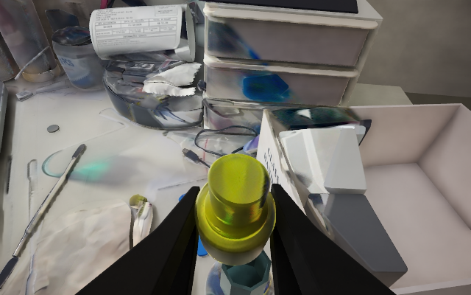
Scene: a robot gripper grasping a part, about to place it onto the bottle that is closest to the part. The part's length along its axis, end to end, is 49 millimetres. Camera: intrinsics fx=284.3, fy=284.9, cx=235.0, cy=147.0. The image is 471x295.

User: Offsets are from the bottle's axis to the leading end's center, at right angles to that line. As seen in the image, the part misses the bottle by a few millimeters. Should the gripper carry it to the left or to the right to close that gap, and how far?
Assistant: To the right, 9 mm

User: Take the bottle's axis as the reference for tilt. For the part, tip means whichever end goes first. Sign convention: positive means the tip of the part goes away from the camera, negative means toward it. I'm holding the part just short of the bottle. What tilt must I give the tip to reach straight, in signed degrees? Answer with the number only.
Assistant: -15

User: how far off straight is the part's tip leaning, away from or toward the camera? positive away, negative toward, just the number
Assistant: +15°

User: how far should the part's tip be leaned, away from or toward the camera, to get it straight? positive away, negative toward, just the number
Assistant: -15°

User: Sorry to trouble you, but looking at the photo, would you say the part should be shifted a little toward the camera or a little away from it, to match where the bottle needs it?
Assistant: toward
